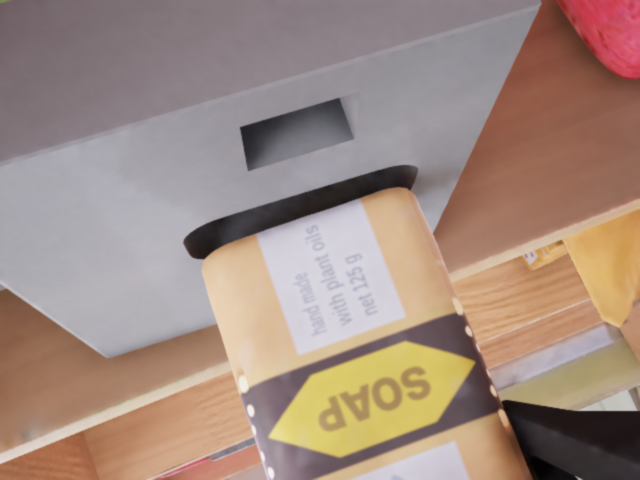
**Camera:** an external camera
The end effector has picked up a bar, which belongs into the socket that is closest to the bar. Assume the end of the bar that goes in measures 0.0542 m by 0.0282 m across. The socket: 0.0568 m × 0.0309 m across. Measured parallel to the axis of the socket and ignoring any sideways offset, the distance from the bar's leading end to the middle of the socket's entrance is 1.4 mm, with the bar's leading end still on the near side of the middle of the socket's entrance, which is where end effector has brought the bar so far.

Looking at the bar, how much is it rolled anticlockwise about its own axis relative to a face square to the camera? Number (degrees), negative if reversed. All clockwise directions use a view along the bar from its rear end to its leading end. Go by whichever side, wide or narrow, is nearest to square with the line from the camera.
-3

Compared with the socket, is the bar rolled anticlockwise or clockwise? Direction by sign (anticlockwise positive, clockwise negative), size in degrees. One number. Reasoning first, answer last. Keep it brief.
Across its leading end, its midline runs from (207, 260) to (402, 191)
Matched to the socket, that would run from (206, 259) to (401, 193)
So it's rolled about 3° anticlockwise
Final answer: 3

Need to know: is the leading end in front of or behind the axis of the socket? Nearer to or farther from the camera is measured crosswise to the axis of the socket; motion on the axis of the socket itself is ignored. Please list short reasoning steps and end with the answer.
Leading end at (305, 226), socket at (302, 214)
Gap along the axis ≈ 1.4 mm
Pushed straight in, it lands at (303, 220)
Its miss has a component of 6.6 px away from the viewer
Scale that way ≈ 1.19 px/mm
Offset = 6.6 / 1.19 = 5.5 mm
Final answer: behind

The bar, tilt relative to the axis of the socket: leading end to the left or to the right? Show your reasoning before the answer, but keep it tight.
Leading end at (305, 226)
50 mm back along its center line: (378, 424)
If it were straight, that would be at (372, 426)
The difference has a component of 5.9 px to the right
At about 4.4 px/mm, that's 5.9 / 4.4 = 1.3 mm
Its rear end leans asin(1.3 / 50) = 1° that way, so its leading end points to the left
Final answer: left
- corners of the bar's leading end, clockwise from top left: (198, 247), (405, 175), (399, 206), (214, 272)
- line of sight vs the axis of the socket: 73°
